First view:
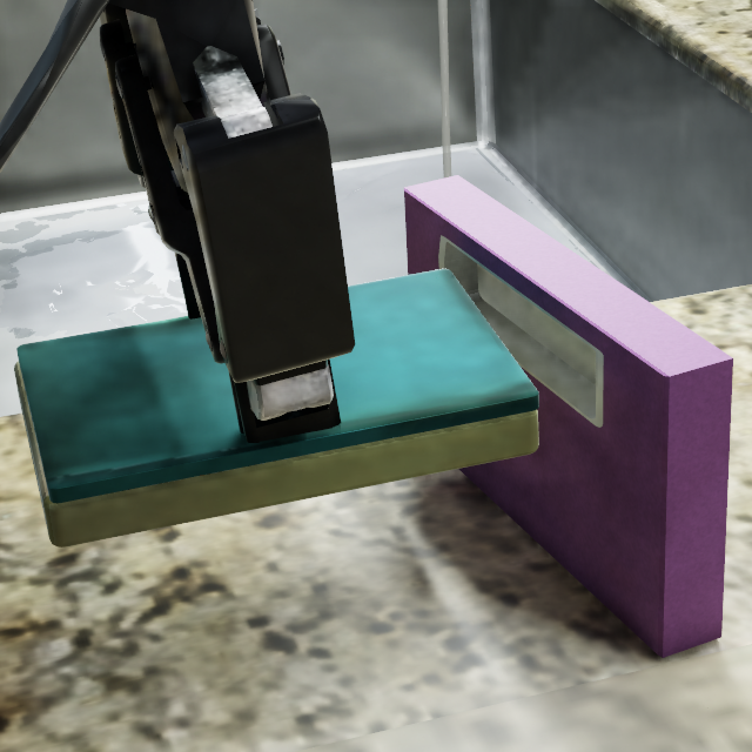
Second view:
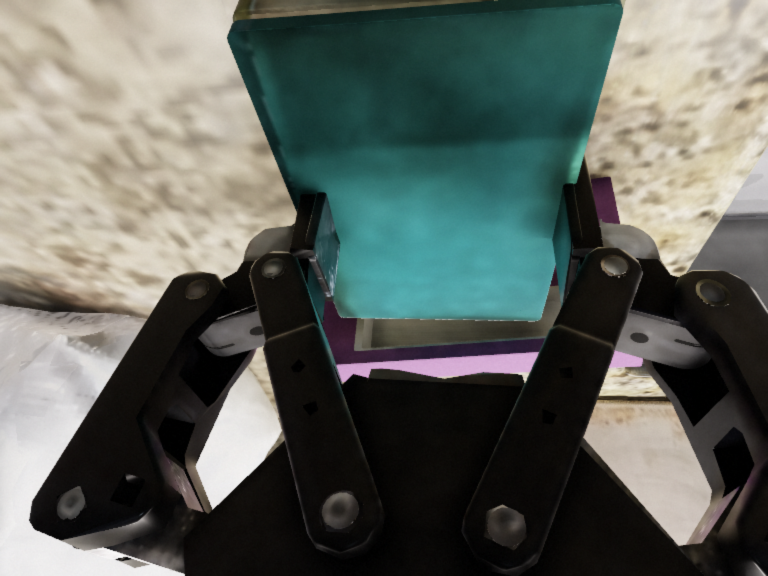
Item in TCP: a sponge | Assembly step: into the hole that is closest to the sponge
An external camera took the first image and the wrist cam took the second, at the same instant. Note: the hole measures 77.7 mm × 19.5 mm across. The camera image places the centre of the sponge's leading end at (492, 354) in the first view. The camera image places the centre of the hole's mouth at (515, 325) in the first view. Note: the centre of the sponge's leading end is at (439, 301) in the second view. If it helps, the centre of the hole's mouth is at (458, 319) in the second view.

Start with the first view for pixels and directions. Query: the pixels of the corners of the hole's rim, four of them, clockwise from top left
(443, 238), (596, 350), (595, 423), (445, 304)
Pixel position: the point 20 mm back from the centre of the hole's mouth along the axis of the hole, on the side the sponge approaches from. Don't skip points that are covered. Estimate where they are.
(445, 344)
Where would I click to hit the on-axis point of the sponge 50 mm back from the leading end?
(299, 390)
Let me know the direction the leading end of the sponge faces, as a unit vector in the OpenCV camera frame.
[0.96, -0.18, 0.20]
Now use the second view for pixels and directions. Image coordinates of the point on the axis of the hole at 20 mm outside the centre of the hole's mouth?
(447, 293)
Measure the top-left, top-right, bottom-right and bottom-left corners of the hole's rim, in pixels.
(365, 306), (561, 287), (567, 334), (361, 349)
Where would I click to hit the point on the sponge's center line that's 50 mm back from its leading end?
(433, 214)
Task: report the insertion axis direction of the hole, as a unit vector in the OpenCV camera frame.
[0.31, 0.50, 0.81]
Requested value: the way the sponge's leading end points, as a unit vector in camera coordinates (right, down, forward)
[0.12, 0.53, 0.84]
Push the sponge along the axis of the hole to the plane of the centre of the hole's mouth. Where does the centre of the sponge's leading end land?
(444, 312)
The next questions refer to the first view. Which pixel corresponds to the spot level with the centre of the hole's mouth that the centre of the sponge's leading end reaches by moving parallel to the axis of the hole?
(525, 345)
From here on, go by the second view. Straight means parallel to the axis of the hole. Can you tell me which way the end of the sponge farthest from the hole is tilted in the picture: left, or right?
Right
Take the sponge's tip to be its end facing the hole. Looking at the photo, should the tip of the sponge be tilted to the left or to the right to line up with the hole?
To the right.
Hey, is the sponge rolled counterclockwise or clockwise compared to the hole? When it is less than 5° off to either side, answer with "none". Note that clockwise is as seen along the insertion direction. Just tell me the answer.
none
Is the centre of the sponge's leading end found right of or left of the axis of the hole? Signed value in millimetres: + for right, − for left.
-3.8
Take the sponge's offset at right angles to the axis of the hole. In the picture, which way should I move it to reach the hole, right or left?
right
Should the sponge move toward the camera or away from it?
toward
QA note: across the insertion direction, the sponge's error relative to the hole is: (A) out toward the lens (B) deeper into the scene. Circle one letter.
B
